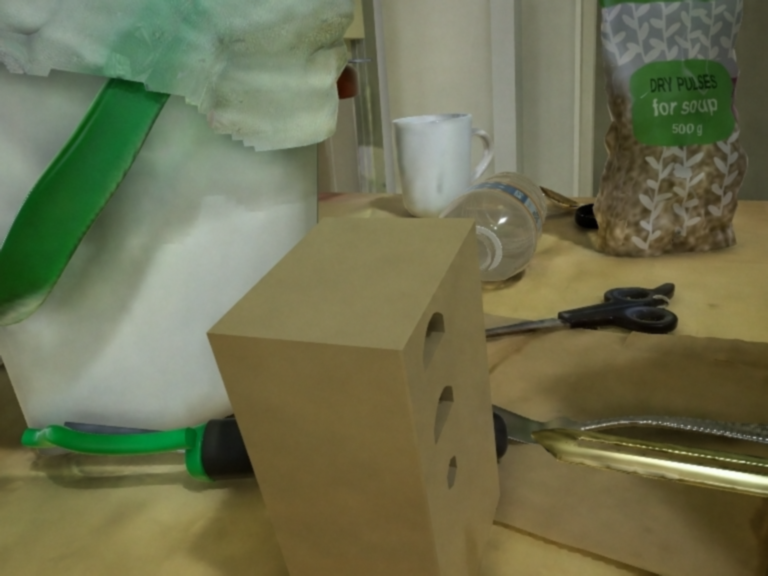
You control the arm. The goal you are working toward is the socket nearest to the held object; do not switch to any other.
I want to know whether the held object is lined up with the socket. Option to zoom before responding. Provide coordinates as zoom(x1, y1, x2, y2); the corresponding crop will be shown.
zoom(320, 216, 680, 576)
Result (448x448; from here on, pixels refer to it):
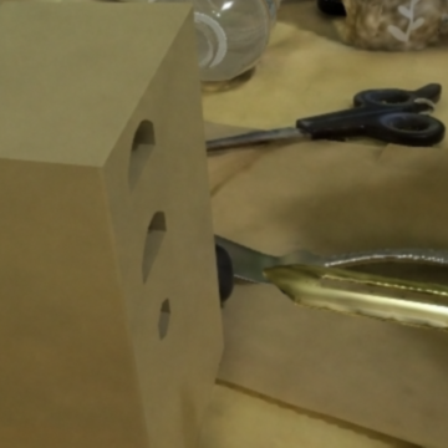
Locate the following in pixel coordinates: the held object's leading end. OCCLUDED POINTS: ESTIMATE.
(262, 271)
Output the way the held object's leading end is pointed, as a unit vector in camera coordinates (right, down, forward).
[-0.92, -0.11, 0.37]
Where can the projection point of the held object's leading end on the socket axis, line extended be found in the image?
(262, 253)
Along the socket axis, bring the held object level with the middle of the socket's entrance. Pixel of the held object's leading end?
(153, 257)
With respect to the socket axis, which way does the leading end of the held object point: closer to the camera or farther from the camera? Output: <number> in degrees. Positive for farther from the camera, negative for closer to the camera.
-1
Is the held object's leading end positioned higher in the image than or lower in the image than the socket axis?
lower
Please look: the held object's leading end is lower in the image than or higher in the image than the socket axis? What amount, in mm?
3.2 mm lower
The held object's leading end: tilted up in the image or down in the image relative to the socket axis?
up
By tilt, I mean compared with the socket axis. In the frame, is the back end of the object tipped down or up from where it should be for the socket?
down
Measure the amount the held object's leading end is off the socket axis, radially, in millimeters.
3.5
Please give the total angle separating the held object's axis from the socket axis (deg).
4
